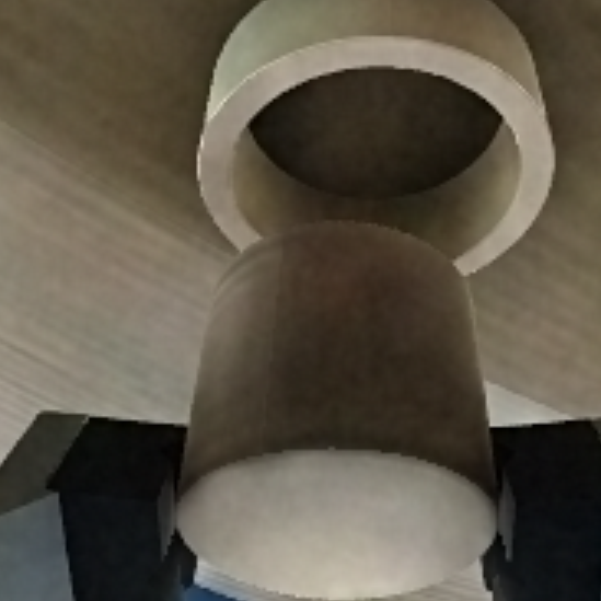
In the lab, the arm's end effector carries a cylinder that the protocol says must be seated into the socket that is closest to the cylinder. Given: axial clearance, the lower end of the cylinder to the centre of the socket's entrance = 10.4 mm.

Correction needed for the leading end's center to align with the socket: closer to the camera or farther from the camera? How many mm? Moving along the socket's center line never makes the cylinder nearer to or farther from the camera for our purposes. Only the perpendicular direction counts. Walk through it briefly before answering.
Leading end at (341, 314), socket at (376, 183)
Gap along the axis ≈ 10.4 mm
Pushed straight in, it lands at (342, 247)
Its miss has a component of 63.0 px farther from the camera
Scale that way ≈ 5.9 px/mm
Offset = 63.0 / 5.9 = 10.7 mm
Answer: Closer, 10.7 mm
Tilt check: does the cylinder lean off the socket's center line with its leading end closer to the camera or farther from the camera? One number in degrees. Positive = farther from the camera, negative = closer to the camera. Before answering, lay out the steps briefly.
Leading end at (341, 314)
20 mm back along its center line: (338, 459)
If it were straight, that would be at (339, 469)
The difference has a component of 9.4 px closer to the camera
At about 4.67 px/mm, that's 9.4 / 4.67 = 2.0 mm
Its back end leans asin(2.0 / 20) = 6° that way, so its leading end points farther from the camera
Answer: 6
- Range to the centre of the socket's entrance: 10.3 cm
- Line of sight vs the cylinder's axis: 46°
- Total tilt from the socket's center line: 6°
